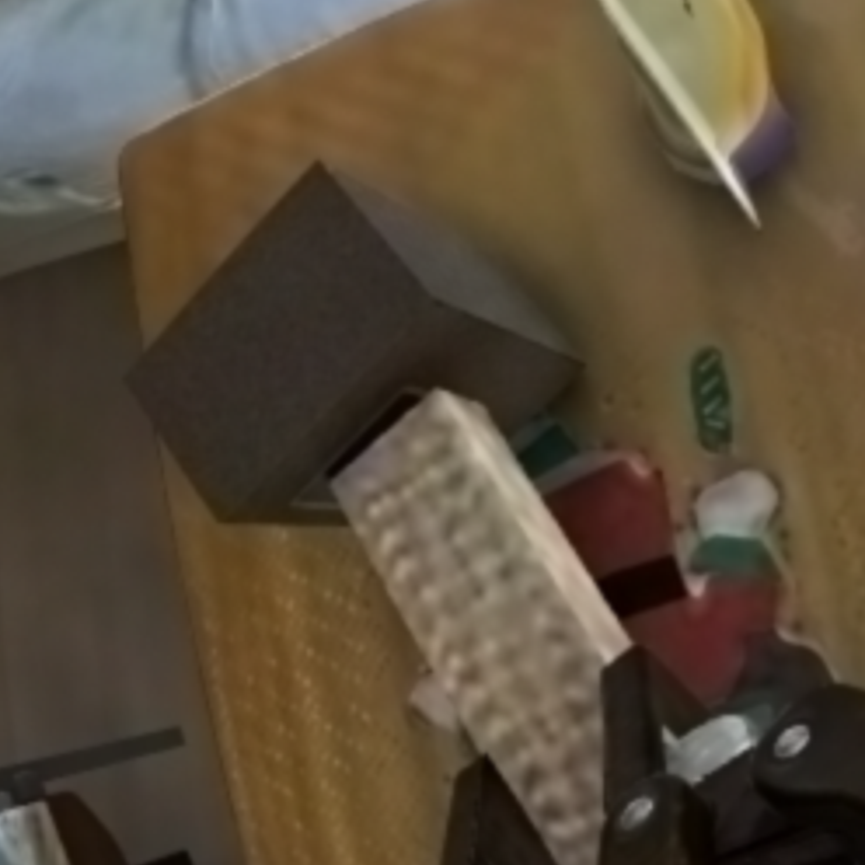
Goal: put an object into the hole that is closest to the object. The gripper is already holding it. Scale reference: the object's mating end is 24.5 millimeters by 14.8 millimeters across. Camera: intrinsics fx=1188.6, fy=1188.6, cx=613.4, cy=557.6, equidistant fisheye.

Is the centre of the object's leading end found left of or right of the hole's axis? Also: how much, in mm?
right, 5.1 mm
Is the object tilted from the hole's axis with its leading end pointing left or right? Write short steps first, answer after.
Leading end at [405, 442]
50 mm back along its center line: [564, 708]
If it were straight, that would be at [599, 689]
The difference has a component of 38.4 px left
At about 6.74 px/mm, that's 38.4 / 6.74 = 5.7 mm
Its tail end leans asin(5.7 / 50) = 7° that way, so its leading end points right
Final answer: right
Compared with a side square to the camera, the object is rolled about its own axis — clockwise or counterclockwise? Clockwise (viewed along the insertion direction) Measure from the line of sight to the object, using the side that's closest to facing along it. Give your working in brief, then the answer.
Across its leading end, its midline runs from [352, 488] to [460, 394]
Square to the camera, that would run from [339, 481] to [471, 403]
So it's rolled about 23° counterclockwise
Final answer: counterclockwise
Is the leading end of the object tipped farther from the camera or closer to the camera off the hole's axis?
farther
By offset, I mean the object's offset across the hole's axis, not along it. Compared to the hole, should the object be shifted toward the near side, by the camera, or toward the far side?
Toward the far side, 12.2 mm.
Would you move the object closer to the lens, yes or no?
No
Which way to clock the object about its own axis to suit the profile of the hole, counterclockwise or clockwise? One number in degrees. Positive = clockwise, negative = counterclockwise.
2
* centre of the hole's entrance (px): [372, 451]
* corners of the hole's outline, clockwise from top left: [402, 391], [448, 402], [346, 504], [295, 501]
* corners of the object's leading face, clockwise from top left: [325, 483], [436, 385], [483, 402], [377, 493]
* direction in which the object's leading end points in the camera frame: [-0.52, -0.81, 0.27]
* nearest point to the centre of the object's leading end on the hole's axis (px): [396, 482]
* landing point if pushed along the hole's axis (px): [380, 409]
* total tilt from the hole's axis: 8°
